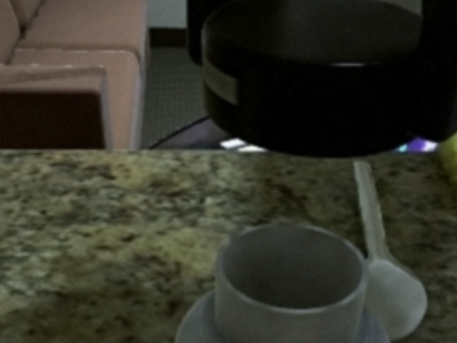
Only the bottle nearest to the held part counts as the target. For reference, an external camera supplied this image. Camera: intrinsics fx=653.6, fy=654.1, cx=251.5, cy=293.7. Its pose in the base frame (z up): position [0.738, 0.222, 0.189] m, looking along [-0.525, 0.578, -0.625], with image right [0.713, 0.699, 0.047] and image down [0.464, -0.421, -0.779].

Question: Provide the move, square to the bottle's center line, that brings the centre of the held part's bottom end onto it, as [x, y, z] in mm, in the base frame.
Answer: [0.8, -3.0, 0.0]
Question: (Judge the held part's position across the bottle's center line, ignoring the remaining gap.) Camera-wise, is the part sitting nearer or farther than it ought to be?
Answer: farther
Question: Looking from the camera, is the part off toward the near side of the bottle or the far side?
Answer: Far side
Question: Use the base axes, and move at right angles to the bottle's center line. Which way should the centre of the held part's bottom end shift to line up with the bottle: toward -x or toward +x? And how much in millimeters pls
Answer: +x, 0.8 mm
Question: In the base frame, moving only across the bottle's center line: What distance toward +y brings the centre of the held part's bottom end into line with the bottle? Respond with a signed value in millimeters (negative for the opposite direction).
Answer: -3.0
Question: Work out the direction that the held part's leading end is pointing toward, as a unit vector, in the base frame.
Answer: [0.00, 0.02, -1.00]
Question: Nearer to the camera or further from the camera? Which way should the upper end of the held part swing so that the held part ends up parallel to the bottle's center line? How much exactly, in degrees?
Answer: further, 1.1 degrees
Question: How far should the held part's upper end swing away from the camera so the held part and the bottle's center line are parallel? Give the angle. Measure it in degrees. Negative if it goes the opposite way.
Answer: +1.1
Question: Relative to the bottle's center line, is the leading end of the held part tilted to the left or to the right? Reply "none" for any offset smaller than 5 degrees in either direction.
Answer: none
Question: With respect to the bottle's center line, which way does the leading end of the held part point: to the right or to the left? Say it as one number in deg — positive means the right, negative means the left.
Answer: +0.7
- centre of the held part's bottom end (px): (315,106)
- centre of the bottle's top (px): (292,263)
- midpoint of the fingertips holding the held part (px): (329,90)
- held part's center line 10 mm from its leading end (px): (321,50)
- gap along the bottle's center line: 32.9 mm
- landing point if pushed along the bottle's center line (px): (298,256)
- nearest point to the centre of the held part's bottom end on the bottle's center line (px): (308,112)
